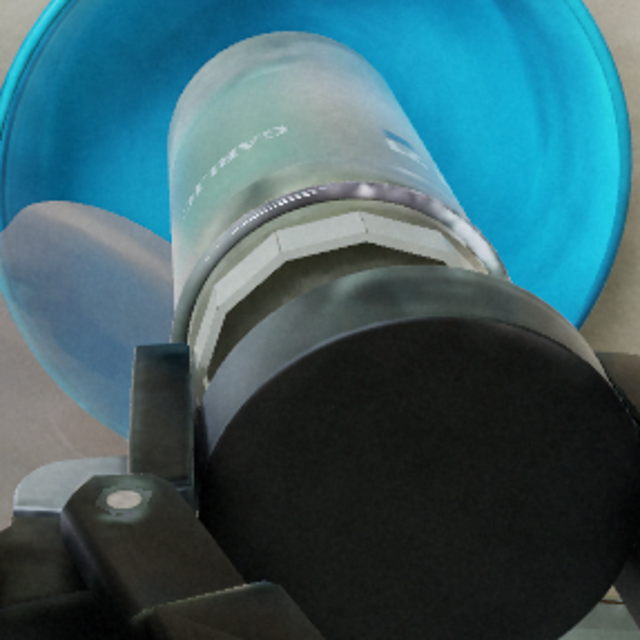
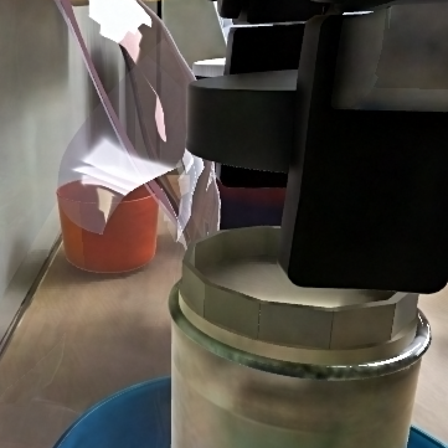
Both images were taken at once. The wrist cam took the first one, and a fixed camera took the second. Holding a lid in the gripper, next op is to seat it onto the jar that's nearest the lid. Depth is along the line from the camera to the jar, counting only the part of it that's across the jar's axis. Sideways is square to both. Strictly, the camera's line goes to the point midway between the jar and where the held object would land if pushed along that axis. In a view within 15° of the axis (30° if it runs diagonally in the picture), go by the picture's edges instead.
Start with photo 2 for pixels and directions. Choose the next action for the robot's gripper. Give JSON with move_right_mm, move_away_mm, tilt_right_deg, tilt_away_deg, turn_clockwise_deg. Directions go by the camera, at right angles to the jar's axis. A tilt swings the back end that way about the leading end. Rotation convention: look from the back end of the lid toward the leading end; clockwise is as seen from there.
{"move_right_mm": -3.6, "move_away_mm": 0.5, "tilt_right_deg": 0, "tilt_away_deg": 0, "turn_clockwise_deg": 0}
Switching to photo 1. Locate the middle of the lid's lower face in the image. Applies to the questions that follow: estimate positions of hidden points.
[401, 456]
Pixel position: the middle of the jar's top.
[355, 381]
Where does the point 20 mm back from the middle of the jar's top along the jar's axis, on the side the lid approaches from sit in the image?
[379, 460]
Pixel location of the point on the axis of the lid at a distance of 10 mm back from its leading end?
[417, 504]
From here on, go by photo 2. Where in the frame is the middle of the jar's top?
[291, 260]
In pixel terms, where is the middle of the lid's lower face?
[322, 144]
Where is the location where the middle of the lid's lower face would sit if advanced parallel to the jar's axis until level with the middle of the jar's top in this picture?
[310, 263]
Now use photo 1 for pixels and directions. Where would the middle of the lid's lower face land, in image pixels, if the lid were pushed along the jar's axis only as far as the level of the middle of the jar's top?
[368, 360]
